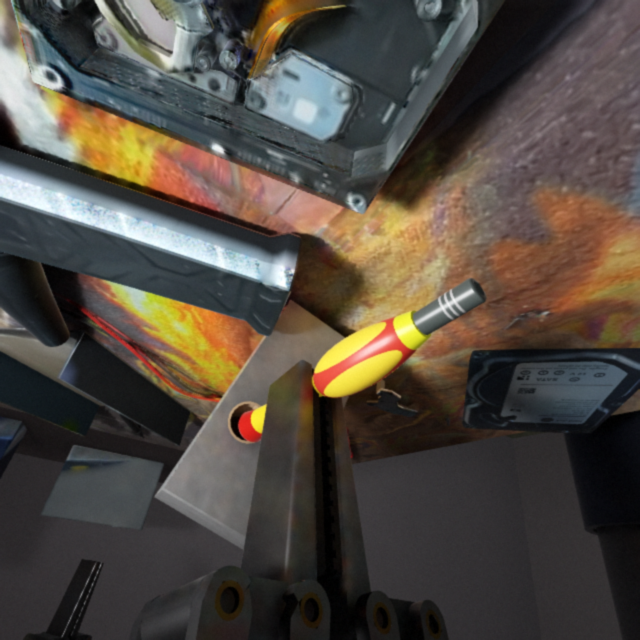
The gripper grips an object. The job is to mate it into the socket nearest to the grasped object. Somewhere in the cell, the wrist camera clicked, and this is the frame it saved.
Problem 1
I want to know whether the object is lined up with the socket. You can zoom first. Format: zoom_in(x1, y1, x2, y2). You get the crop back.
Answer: zoom_in(190, 380, 290, 480)
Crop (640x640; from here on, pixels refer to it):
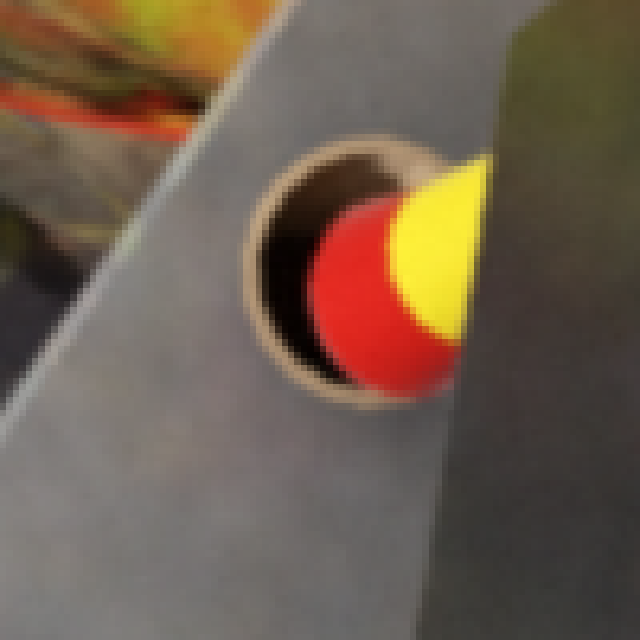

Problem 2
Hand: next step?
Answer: Swing the object's back end 15.6° left and 8.3° down in the image, pivoting on its leading end. Shift the object 0.0035 m up in the image. Then slide it straight in.
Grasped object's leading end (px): (386, 305)
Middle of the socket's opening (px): (375, 268)
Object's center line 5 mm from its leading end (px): (427, 281)
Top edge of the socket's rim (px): (386, 151)
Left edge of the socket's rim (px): (257, 256)
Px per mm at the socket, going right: 14.2
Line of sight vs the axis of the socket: 19.3°
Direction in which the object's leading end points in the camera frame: [-0.64, 0.49, 0.59]
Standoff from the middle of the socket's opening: 0.0045 m
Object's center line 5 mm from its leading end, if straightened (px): (407, 289)
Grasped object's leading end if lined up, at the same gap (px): (393, 253)
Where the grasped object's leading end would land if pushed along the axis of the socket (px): (368, 319)
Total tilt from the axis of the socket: 17.8°
